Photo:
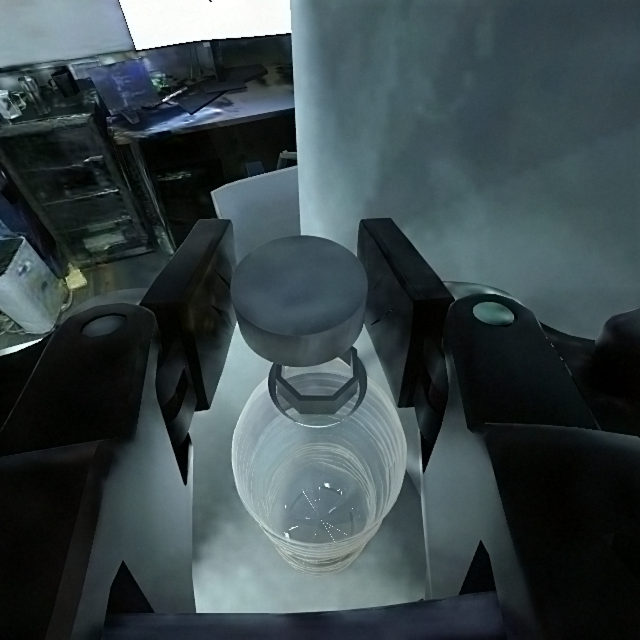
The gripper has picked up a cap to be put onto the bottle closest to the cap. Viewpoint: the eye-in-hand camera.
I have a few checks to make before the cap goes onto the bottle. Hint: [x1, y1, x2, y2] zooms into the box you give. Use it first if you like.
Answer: [190, 240, 430, 480]
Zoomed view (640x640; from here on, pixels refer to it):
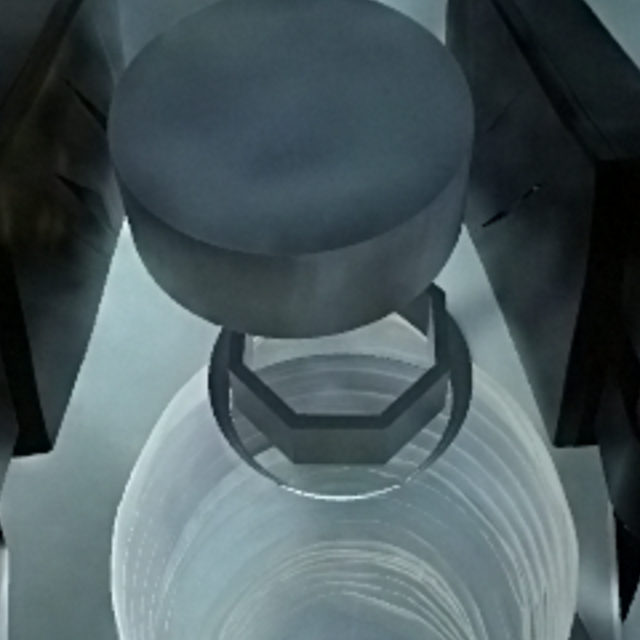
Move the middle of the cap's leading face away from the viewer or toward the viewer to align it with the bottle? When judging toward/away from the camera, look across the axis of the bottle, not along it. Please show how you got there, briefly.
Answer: Leading end at [297, 197], bottle at [339, 329]
Gap along the axis ≈ 18.3 mm
Pushed straight on, it lands at [305, 315]
Its miss has a component of 14.9 px away from the viewer
Scale that way ≈ 8.76 px/mm
Offset = 14.9 / 8.76 = 1.7 mm
Answer: Toward
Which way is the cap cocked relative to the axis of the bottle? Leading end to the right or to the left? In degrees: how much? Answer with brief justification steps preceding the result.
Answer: Leading end at [297, 197]
10 mm back along its center line: [291, 114]
If it were straight, that would be at [292, 113]
The difference has a component of 0.6 px to the left
At about 13.23 px/mm, that's 0.6 / 13.23 = 0.0 mm
Its top leans asin(0.0 / 10) = 0° that way
Answer: 0°
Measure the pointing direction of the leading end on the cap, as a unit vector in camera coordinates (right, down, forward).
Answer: [0.01, 0.61, 0.79]
